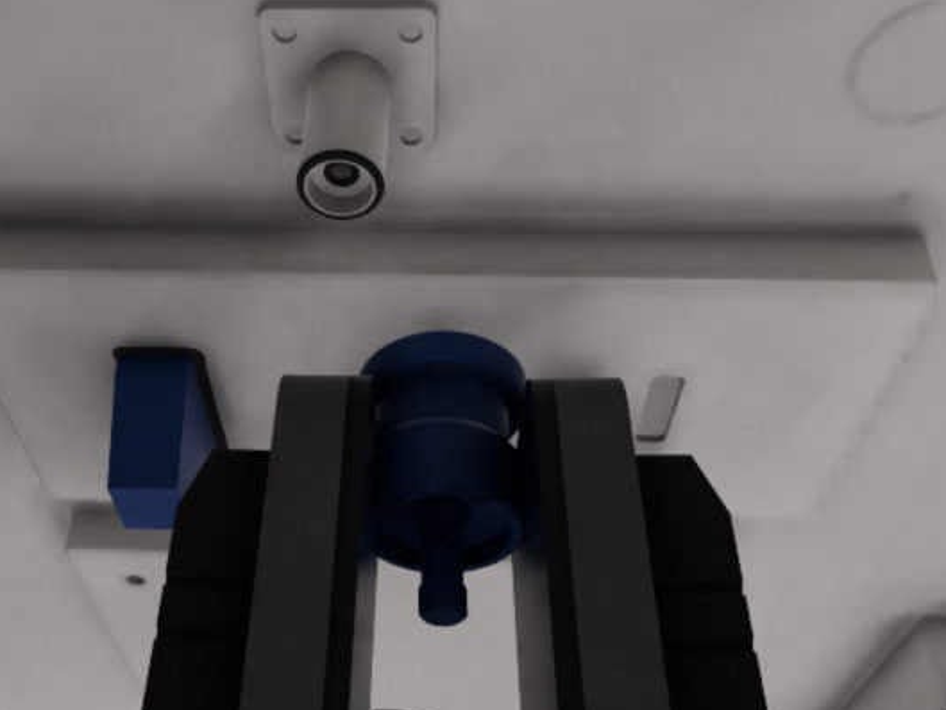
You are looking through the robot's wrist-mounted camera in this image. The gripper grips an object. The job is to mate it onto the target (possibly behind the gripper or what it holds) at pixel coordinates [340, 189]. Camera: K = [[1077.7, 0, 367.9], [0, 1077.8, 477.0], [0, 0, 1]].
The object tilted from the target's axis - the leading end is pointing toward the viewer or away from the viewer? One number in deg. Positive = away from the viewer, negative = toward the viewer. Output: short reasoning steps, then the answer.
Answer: If it were straight, the object would be seen about 51° from end-on
It's seen about 51° from end-on
Its rear end leans 51 - 51 = 0°
So: 0
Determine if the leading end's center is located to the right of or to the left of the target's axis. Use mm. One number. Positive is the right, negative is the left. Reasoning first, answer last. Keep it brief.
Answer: Leading end at [441, 383], target at [340, 189]
Gap along the axis ≈ 21.4 mm
Pushed straight on, it lands at [445, 209]
Its miss has a component of 106.5 px to the right
Scale that way ≈ 10.48 px/mm
Offset = 106.5 / 10.48 = 10.2 mm
So: +10.2
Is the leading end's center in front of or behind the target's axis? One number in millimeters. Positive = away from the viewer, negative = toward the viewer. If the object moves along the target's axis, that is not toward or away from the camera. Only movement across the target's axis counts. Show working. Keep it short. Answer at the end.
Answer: Leading end at [441, 383], target at [340, 189]
Gap along the axis ≈ 21.4 mm
Pushed straight on, it lands at [445, 209]
Its miss has a component of 14.1 px away from the viewer
Scale that way ≈ 8.07 px/mm
Offset = 14.1 / 8.07 = 1.7 mm
So: +1.7
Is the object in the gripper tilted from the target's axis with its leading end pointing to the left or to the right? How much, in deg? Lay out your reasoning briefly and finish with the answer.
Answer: Leading end at [441, 383]
20 mm back along its center line: [441, 592]
If it were straight, that would be at [437, 592]
The difference has a component of 3.8 px to the right
At about 13.39 px/mm, that's 3.8 / 13.39 = 0.3 mm
Its rear end leans asin(0.3 / 20) = 1° that way, so its leading end points to the left
So: Left, 1°
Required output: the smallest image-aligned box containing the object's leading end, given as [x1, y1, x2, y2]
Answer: [358, 326, 526, 433]
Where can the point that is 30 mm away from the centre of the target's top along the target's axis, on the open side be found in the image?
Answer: [313, 447]
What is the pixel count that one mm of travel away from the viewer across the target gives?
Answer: 8.2
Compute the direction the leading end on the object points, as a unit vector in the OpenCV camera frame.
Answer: [0.04, -0.83, 0.56]
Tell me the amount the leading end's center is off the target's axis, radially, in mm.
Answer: 10.3 mm
